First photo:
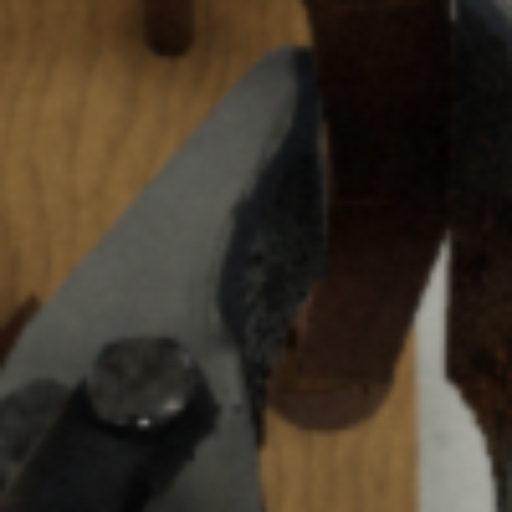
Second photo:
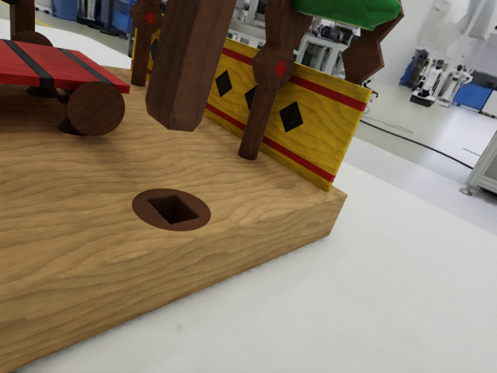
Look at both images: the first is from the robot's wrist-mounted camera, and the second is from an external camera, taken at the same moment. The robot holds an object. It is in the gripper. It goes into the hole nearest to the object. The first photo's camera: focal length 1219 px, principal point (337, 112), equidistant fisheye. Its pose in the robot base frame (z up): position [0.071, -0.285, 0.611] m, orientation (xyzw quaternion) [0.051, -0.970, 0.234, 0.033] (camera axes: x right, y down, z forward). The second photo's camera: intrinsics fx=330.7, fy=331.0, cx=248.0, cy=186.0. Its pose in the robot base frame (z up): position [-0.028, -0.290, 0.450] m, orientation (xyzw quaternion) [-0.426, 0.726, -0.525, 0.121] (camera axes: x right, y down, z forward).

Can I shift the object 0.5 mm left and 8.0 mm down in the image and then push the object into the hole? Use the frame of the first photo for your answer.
Not yet. That move goes the wrong way. Swing the object's top 5 degrees down in the image, pivoting on its leading end. Move the object 0.5 mm left and 8.0 mm up in the image. Then guide it straight in.
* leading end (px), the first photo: (342, 357)
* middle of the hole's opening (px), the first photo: (324, 361)
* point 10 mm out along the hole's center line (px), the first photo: (328, 347)
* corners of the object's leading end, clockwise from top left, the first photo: (302, 328), (383, 333), (382, 387), (299, 382)
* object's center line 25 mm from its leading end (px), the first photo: (357, 299)
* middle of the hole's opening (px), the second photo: (172, 207)
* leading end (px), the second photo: (169, 123)
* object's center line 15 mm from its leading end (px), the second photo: (182, 73)
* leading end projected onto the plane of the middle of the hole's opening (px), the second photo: (153, 212)
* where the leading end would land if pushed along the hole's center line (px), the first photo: (326, 402)
